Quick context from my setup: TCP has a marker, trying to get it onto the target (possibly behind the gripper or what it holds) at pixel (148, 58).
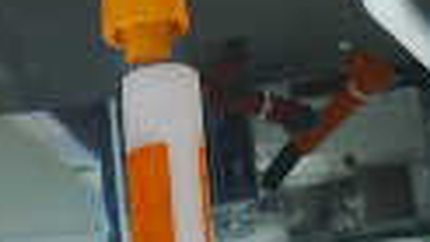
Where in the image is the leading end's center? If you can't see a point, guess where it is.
(159,78)

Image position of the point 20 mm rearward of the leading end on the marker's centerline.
(165,164)

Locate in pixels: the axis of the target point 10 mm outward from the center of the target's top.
(152,101)

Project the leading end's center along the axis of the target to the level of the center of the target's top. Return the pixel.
(157,56)

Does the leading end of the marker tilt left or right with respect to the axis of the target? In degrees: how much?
1° right

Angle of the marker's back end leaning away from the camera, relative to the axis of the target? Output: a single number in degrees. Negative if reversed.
-5

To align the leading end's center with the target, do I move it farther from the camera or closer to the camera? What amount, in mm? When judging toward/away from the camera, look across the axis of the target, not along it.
Hard to tell from this view: probably between 9.0 mm closer and 2.0 mm farther. A closer look or another angle would help.

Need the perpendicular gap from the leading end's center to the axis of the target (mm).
2.1
